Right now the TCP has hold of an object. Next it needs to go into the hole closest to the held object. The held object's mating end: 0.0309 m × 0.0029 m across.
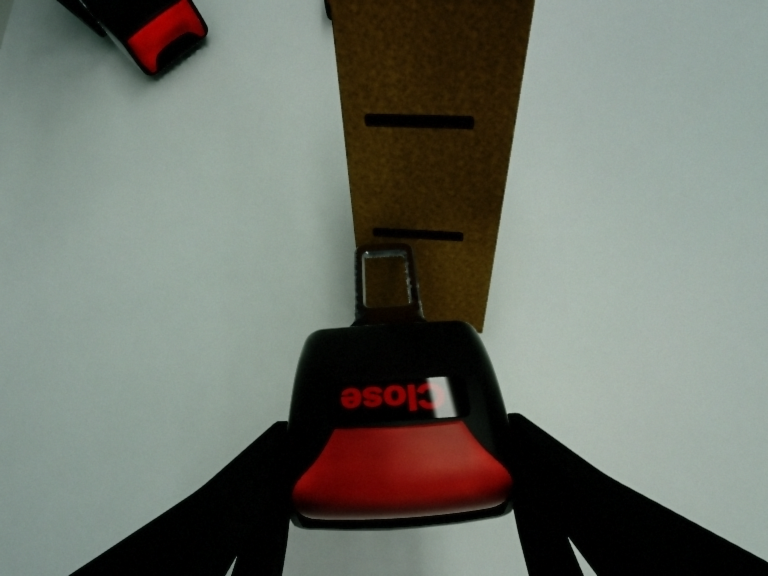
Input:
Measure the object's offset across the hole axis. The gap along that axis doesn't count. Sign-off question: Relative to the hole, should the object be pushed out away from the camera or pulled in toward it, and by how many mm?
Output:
Out away from the camera, 0.8 mm
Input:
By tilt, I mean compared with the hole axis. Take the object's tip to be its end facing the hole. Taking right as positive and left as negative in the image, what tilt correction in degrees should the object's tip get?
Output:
11°
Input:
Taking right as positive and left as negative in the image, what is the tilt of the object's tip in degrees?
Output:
-11°
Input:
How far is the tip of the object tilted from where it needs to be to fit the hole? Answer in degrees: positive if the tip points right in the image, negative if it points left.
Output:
-11°
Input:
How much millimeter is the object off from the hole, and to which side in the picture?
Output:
10.9 mm to the left
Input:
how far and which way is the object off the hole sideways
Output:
10.9 mm left
